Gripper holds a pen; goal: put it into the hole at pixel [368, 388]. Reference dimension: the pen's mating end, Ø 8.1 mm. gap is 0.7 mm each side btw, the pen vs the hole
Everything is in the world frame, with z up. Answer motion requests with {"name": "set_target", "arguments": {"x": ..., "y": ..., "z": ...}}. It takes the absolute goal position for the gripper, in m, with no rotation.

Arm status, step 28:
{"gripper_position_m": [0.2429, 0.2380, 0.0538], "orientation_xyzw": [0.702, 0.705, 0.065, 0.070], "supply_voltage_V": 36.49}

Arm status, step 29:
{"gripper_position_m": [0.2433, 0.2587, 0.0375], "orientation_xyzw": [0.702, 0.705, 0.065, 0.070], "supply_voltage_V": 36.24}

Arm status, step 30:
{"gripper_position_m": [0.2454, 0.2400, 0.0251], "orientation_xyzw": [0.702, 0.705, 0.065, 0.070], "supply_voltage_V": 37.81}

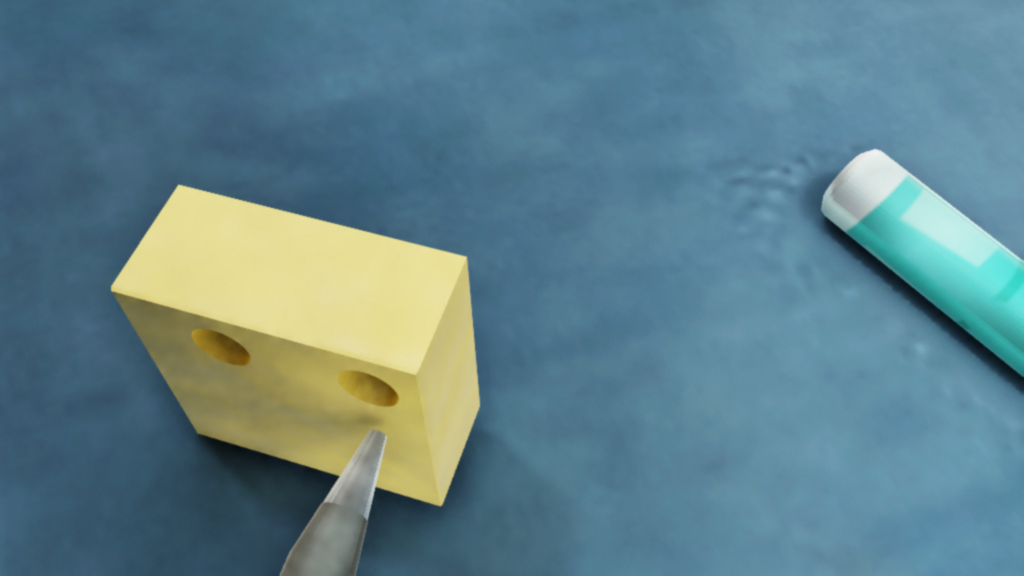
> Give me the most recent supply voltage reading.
37.81 V

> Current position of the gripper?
[0.2454, 0.2400, 0.0251]

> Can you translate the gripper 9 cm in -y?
{"name": "set_target", "arguments": {"x": 0.2454, "y": 0.1500, "z": 0.0251}}
